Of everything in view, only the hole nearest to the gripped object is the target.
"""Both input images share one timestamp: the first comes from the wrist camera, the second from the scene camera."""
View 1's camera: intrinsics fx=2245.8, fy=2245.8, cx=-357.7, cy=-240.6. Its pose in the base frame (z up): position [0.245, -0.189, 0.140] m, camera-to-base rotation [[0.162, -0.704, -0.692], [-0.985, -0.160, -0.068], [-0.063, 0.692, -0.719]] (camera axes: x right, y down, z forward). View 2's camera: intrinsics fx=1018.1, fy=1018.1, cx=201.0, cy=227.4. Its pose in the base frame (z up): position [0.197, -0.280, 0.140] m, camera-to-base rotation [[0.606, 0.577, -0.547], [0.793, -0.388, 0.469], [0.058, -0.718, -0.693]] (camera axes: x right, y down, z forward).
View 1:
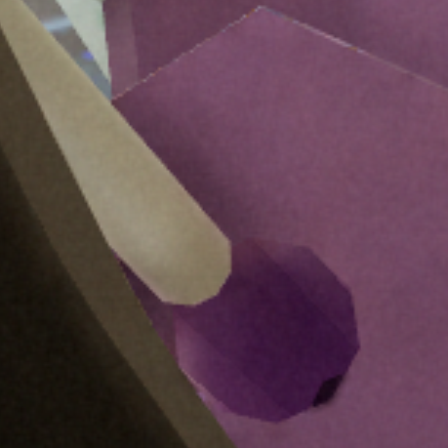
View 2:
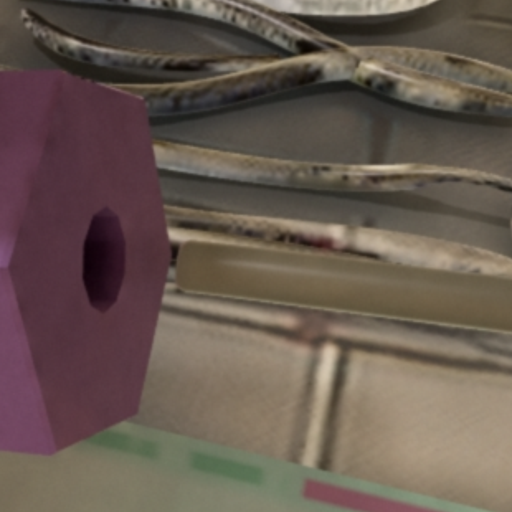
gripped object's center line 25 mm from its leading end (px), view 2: [424, 295]
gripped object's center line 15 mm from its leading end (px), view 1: [80, 143]
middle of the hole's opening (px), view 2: [105, 259]
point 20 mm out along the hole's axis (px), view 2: [295, 267]
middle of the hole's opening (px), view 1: [263, 328]
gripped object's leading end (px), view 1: [193, 268]
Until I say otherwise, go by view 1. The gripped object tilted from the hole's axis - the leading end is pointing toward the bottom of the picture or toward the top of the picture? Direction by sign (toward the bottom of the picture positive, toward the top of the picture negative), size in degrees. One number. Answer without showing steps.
11
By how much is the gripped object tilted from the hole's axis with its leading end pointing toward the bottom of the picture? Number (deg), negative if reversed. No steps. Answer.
11
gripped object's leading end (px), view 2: [179, 264]
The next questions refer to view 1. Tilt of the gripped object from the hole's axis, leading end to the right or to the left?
right
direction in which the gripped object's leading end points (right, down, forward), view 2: [-0.98, -0.12, 0.13]
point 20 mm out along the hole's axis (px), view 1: [158, 226]
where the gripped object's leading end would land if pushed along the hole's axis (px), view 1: [229, 303]
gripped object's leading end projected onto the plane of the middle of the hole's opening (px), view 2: [114, 261]
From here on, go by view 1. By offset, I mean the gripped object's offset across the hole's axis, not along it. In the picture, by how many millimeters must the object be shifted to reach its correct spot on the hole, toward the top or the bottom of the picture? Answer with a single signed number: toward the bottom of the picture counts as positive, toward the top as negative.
+2 mm
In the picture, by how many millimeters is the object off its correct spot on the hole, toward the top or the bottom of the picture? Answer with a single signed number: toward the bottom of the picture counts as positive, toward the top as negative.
-2 mm
